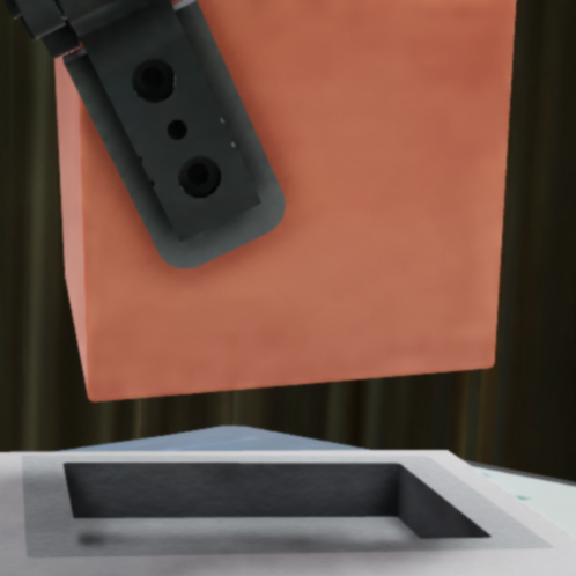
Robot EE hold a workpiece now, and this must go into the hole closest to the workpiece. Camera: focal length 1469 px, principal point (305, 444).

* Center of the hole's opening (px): (258, 496)
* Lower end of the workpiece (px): (262, 320)
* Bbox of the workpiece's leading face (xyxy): [65, 256, 496, 404]
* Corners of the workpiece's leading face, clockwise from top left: (65, 279), (399, 256), (496, 369), (85, 404)
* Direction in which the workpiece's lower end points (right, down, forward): [0.01, 0.91, 0.42]
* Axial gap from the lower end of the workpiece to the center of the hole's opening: 35.7 mm
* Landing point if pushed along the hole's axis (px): (257, 500)
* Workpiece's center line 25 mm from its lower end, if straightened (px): (266, 189)

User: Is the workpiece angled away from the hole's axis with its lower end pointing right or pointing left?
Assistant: Right

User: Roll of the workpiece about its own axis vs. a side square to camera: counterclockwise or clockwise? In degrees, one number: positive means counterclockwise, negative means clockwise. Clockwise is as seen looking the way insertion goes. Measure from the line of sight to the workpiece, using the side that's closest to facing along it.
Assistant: +9

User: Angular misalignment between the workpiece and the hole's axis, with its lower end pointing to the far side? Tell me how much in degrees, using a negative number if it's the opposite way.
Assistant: +14

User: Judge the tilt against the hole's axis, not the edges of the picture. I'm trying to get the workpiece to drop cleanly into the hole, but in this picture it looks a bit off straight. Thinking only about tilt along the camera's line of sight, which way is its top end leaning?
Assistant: Toward the camera

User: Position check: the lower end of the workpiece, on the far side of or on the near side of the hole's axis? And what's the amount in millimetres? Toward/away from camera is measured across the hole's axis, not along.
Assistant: 3.7 mm to the near side

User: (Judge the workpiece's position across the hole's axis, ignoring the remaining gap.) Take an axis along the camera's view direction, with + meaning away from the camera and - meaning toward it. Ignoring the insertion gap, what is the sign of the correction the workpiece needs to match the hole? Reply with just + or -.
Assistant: +
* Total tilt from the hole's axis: 14°
